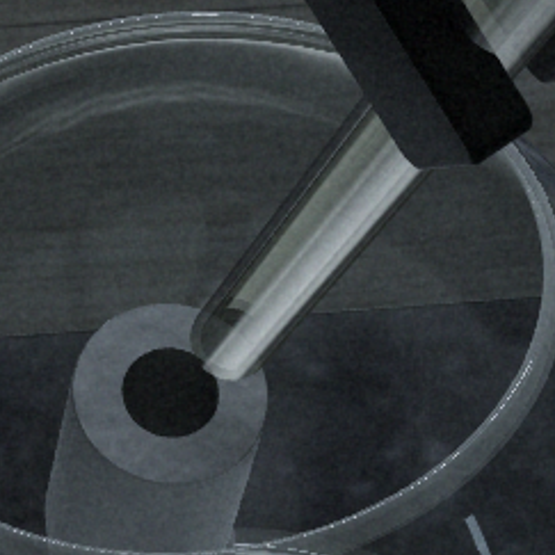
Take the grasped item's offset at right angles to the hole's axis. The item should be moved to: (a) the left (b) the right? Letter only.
a
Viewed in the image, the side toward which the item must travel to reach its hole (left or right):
Left
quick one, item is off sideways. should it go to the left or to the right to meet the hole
to the left
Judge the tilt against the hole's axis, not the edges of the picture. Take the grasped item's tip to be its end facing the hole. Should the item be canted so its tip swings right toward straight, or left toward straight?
Right
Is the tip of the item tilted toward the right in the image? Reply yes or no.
no
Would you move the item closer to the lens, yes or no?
Yes
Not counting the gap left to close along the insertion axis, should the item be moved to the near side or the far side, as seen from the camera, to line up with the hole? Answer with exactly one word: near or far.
near
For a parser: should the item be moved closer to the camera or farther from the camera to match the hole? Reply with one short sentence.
It should be moved closer to the camera.
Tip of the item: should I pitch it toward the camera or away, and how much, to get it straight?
Toward, 13°
